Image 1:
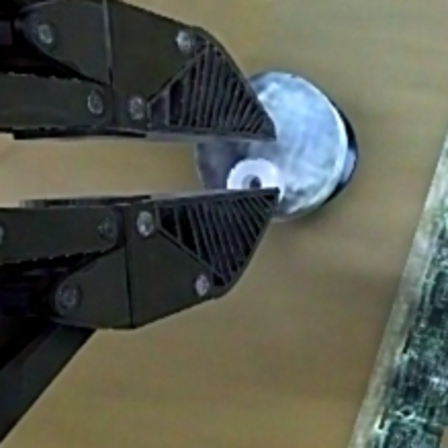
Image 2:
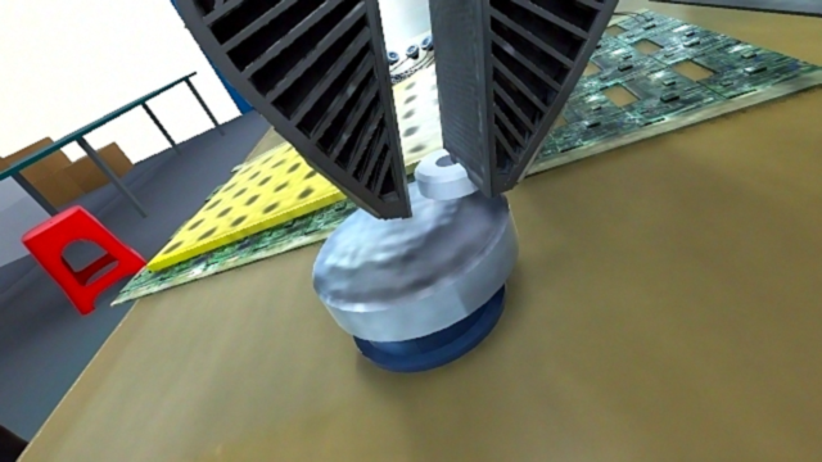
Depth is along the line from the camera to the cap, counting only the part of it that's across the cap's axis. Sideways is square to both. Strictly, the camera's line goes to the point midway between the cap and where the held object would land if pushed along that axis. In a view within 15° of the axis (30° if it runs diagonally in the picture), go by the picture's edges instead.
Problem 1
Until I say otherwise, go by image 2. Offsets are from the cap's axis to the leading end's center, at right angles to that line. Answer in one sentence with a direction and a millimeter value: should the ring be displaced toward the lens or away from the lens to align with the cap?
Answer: It should be displaced 2.0 mm toward the lens.
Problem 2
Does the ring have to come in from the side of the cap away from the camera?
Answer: Yes
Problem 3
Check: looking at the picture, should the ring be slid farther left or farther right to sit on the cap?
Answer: Farther left
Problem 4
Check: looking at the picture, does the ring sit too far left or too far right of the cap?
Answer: Too far right
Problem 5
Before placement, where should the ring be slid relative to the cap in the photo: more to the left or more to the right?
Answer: It should be slid more to the left.
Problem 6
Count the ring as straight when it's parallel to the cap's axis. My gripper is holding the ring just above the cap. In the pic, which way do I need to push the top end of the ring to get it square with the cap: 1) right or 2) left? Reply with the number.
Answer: 2
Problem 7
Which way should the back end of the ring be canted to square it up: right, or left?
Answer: It should be canted left.
